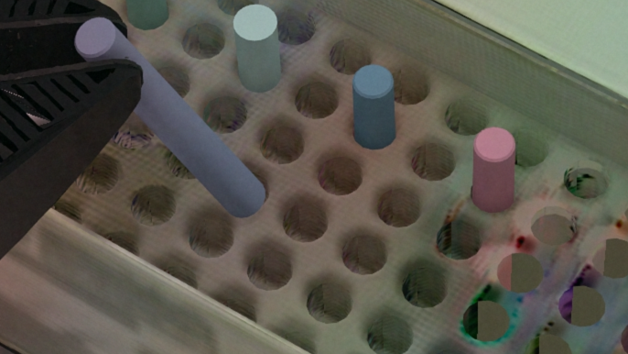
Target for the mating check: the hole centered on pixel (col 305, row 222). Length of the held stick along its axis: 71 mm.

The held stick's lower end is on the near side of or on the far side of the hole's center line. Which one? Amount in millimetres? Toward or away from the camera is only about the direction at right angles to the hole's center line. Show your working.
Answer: Leading end at [244, 197], hole at [305, 222]
Gap along the axis ≈ 2.6 mm
Pushed straight in, it lands at [245, 204]
Its miss has a component of 23.5 px to the far side
Scale that way ≈ 4.42 px/mm
Offset = 23.5 / 4.42 = 5.3 mm
So: 5.3 mm to the far side
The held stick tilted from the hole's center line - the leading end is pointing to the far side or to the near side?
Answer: Far side
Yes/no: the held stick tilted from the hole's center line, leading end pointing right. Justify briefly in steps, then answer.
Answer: Leading end at [244, 197]
50 mm back along its center line: [141, 86]
If it were straight, that would be at [229, 52]
The difference has a component of 91.0 px left
At about 5.57 px/mm, that's 91.0 / 5.57 = 16.3 mm
Its tail end leans asin(16.3 / 50) = 19° that way, so its leading end points right
So: Yes
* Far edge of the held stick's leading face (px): [242, 178]
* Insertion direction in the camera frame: [0.04, 0.52, 0.85]
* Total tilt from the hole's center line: 20°
